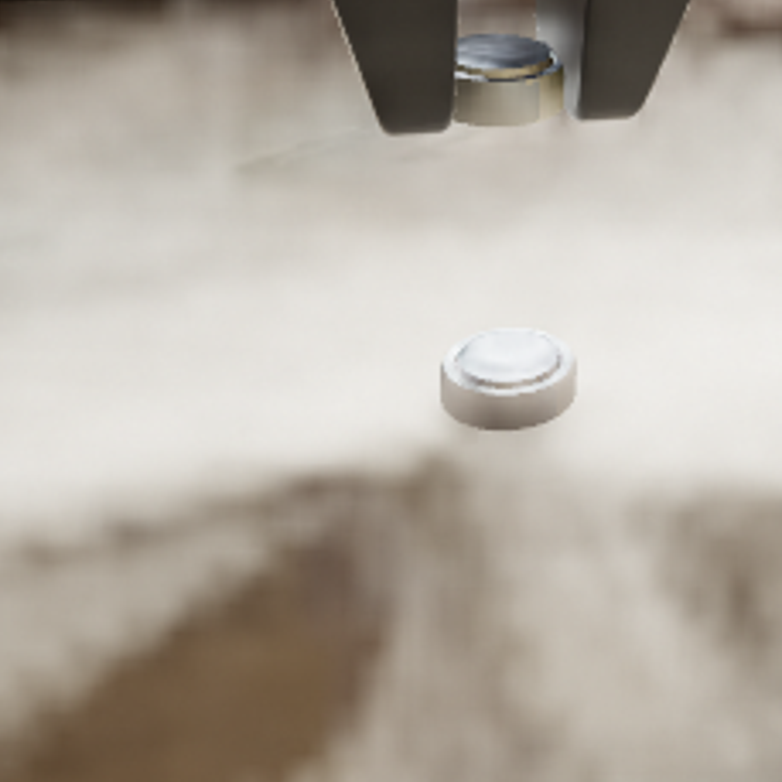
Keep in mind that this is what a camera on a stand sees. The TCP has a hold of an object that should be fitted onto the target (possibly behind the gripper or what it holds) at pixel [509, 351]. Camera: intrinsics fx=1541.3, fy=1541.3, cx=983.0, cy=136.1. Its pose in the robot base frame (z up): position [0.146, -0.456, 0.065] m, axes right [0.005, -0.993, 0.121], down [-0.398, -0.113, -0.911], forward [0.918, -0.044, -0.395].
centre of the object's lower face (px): (496, 101)
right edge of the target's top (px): (576, 348)
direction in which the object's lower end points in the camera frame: [-0.13, 0.92, 0.38]

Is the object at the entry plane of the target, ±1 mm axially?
no
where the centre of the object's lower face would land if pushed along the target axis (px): (497, 338)

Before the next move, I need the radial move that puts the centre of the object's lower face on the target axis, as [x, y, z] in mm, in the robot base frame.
[-1.4, -1.2, 0.0]

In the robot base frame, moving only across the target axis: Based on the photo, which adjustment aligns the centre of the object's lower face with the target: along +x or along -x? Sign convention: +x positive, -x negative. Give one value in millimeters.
-1

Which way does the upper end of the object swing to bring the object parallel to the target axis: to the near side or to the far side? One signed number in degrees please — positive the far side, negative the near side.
-1

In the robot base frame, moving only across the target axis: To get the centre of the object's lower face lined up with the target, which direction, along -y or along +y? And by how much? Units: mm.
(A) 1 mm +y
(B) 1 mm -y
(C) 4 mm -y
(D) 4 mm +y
B

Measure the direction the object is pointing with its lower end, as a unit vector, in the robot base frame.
[-0.02, 0.00, -1.00]

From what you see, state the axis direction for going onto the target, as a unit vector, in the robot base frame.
[0.00, 0.00, -1.00]

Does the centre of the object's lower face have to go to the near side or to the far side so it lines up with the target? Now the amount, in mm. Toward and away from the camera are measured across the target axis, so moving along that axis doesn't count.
2 mm to the near side
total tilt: 1°
